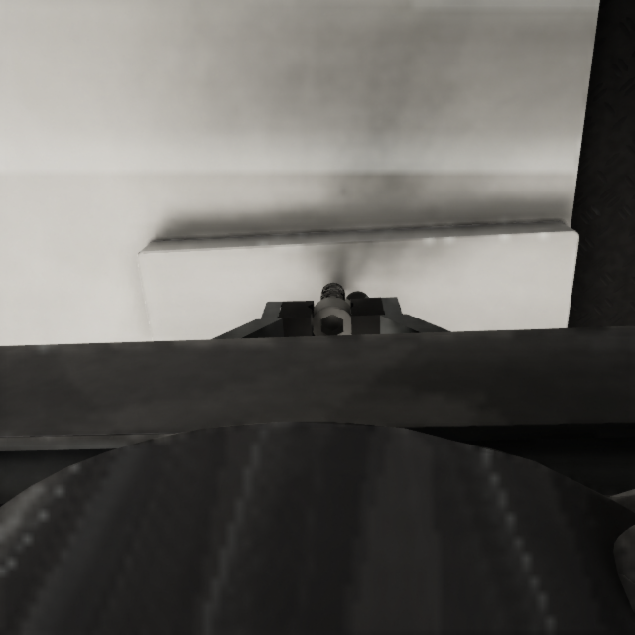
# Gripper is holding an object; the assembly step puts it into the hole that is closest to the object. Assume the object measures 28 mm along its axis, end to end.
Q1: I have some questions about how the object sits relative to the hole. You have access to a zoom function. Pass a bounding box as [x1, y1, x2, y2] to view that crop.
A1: [270, 230, 380, 340]
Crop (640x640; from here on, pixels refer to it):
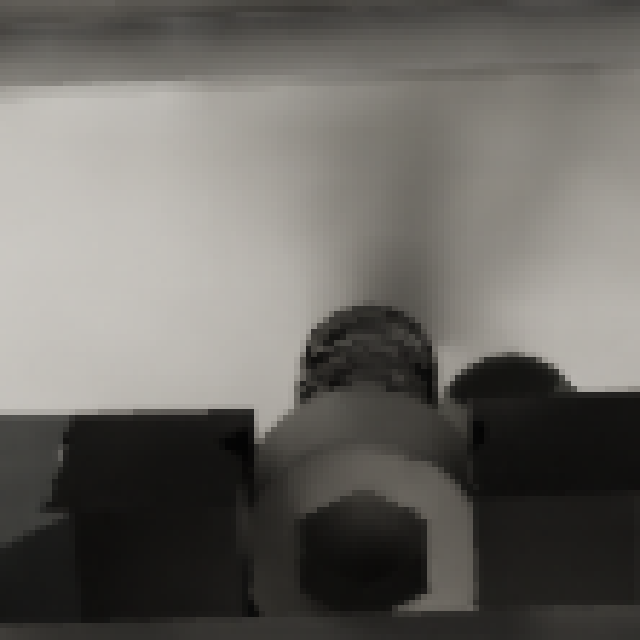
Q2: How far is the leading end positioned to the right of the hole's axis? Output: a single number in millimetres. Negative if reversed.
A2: -8
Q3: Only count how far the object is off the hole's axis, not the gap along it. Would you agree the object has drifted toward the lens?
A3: Yes
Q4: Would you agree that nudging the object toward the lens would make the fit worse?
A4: Yes
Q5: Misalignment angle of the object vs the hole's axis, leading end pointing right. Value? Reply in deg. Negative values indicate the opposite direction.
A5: 1
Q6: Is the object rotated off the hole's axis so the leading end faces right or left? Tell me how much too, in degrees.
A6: Right, 1°
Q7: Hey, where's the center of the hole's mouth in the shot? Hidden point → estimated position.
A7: [510, 425]
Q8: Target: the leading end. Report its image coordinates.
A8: [367, 366]
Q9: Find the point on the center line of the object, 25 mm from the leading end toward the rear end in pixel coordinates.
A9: [363, 531]
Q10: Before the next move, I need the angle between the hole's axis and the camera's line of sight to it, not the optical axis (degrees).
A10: 21°
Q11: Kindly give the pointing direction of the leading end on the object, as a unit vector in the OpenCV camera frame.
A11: [0.04, -0.39, 0.92]
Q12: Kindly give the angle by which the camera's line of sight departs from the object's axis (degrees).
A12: 20°
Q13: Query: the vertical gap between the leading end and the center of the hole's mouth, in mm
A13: 2 mm
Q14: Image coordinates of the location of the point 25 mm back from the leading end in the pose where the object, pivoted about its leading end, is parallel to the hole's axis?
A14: [371, 527]
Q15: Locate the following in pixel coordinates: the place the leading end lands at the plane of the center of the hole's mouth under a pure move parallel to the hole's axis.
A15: [367, 355]
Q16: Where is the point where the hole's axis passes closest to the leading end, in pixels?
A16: [511, 437]
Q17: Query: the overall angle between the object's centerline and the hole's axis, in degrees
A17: 1°
